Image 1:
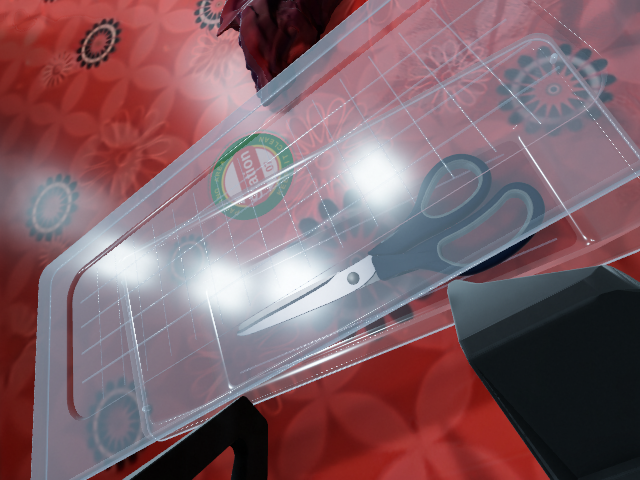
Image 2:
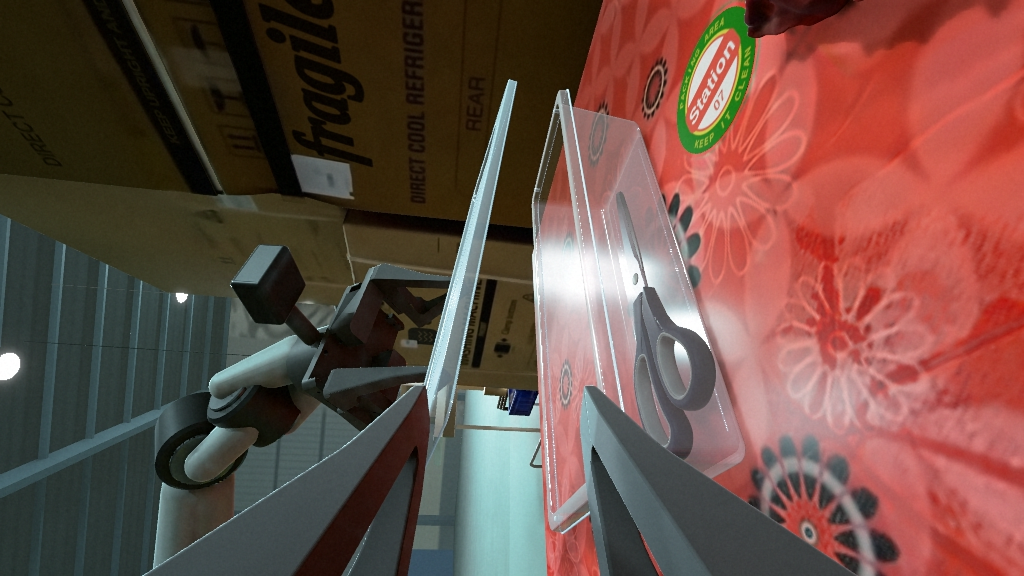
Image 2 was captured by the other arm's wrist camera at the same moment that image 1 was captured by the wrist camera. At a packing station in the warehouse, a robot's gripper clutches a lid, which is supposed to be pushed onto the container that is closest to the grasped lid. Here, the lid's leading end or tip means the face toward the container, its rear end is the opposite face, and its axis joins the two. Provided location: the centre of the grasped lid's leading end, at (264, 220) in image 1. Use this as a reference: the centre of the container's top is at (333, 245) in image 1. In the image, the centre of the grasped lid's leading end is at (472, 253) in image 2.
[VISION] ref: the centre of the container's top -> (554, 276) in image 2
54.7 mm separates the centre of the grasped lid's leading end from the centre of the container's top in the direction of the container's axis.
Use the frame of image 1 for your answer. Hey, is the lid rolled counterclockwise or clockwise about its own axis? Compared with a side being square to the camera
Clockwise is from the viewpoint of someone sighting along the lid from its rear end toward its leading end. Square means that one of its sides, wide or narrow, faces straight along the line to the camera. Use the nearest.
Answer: clockwise
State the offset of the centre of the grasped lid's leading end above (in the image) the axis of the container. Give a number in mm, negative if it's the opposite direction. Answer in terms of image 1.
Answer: -1.6
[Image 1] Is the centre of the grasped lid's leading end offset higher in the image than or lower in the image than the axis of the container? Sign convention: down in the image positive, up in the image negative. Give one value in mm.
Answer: 1.6
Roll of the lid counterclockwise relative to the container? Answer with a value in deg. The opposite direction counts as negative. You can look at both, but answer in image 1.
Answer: 4
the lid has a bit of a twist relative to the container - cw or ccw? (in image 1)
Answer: ccw
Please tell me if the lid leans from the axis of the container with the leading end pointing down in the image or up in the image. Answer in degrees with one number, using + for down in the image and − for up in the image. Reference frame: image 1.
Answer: 6
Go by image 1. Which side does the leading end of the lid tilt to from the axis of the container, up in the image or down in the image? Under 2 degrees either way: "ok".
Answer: down
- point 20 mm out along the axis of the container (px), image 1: (320, 235)
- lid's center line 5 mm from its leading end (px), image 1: (256, 215)
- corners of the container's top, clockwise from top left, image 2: (559, 84), (617, 476), (548, 534), (531, 201)
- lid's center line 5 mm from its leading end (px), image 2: (464, 251)
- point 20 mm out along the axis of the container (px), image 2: (524, 274)
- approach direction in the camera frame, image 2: [0.99, 0.09, 0.12]
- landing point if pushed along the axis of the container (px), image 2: (554, 261)
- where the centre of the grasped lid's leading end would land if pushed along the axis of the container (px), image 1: (313, 250)
